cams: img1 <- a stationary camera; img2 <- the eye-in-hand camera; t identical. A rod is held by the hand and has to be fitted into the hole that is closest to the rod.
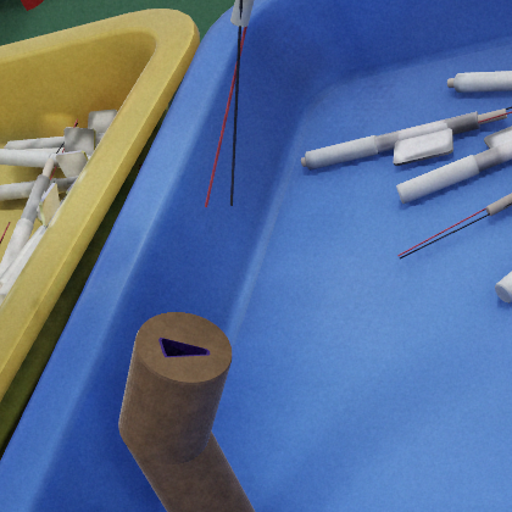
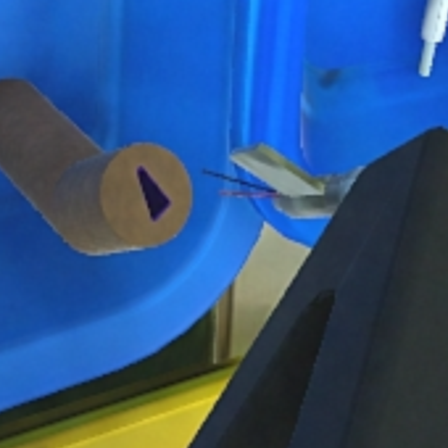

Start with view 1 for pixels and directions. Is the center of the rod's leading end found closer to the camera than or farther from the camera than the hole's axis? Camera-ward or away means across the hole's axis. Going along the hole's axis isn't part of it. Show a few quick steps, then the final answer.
View 1: leading end at [218, 207], hole at [184, 346]
View 2: leading end at [210, 182], hole at [147, 194]
Let g be the gap along the axis, d the offset away from view 1's camera, and s the offset to the right in view 1
s ≈ 0.0 mm
In view 1 it looks 21.1 mm out along the axis: 0.71 g + 0.7 d = 21.1
In view 2 it looks 8.8 mm out along the axis: 0.43 g - 0.9 d - 0.11 s = 8.8
Solving: g = 26.8 mm, d = 3.0 mm
So: farther

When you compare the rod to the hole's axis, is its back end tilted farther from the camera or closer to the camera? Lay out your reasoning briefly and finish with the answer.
If it were straight, the rod would be seen about 52° from end-on
It's seen about 65° from end-on
Its back end leans 65 - 52 = 13° farther from the camera, so its leading end points closer to the camera
So: farther

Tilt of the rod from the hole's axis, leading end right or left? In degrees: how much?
1° left
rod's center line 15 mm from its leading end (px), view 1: [242, 112]
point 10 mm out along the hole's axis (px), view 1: [195, 302]
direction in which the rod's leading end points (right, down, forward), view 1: [-0.23, 0.79, 0.57]
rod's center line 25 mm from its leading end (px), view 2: [266, 173]
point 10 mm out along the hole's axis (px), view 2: [175, 187]
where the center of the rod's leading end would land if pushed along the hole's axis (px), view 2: [131, 200]
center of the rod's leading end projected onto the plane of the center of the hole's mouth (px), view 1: [187, 333]
